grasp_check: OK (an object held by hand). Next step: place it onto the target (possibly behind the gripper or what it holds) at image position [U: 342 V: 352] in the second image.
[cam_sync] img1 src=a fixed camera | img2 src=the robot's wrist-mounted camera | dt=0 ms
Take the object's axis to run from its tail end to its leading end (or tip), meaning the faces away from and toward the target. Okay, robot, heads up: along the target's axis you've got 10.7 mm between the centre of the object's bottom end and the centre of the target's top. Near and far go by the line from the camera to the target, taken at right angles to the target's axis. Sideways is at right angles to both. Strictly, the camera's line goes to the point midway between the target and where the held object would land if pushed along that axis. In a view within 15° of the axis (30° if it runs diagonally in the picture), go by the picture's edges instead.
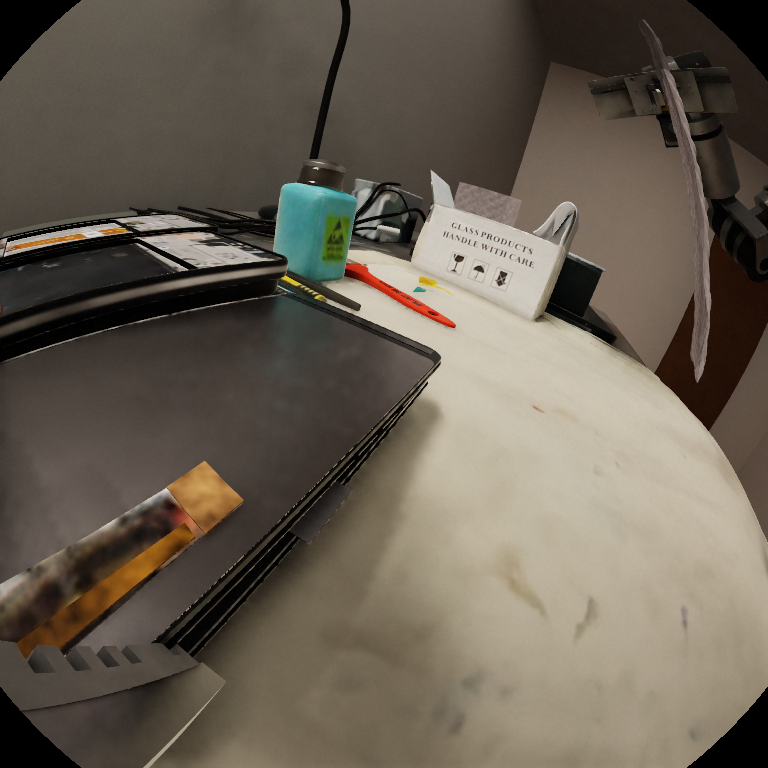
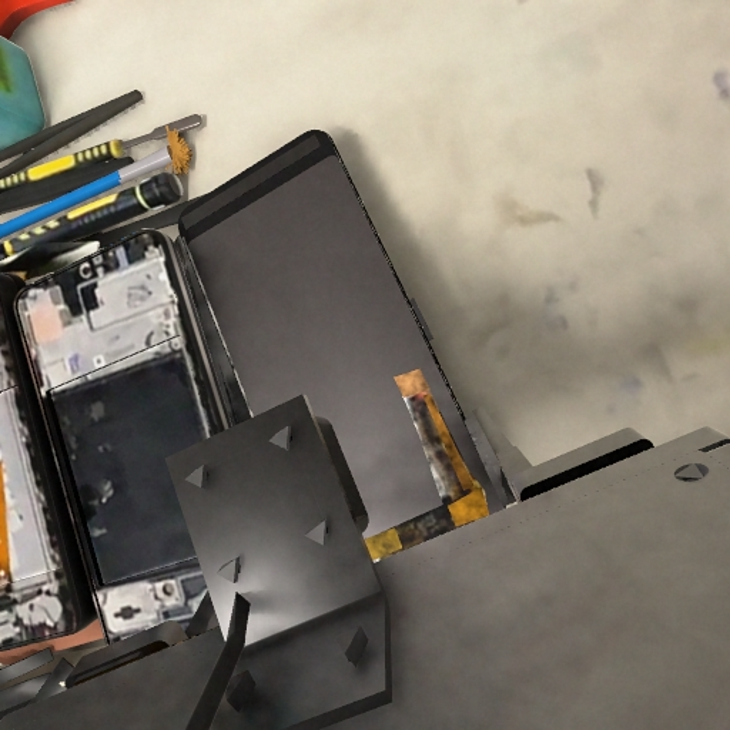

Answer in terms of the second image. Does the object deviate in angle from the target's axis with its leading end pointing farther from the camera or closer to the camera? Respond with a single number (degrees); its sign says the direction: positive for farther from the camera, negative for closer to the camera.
-2.0
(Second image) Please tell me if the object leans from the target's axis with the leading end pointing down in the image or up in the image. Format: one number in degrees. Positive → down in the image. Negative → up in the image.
+4.2
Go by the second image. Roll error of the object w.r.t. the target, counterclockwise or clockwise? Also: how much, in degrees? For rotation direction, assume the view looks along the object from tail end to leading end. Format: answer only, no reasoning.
0.4 degrees counterclockwise
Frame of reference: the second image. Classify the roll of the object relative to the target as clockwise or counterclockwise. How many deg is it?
0.4 degrees counterclockwise
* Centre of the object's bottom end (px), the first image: (215,384)
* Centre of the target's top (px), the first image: (218,429)
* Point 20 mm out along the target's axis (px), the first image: (217,355)
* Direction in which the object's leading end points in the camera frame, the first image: [-0.30, 0.85, 0.43]
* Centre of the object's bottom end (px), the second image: (324,350)
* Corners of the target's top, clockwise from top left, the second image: (200,234), (342,147), (508,492), (341,560)
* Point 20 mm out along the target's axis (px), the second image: (324,350)
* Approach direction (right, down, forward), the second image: [0.26, 0.01, 0.97]
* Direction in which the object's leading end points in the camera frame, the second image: [0.29, 0.09, 0.95]
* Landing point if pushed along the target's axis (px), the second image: (333,351)
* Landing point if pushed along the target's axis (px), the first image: (216,420)
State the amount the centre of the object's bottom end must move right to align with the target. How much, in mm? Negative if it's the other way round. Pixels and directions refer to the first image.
+0.5
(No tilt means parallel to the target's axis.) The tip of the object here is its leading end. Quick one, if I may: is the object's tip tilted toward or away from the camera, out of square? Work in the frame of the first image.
Toward
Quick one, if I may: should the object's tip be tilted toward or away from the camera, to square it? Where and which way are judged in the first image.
Away
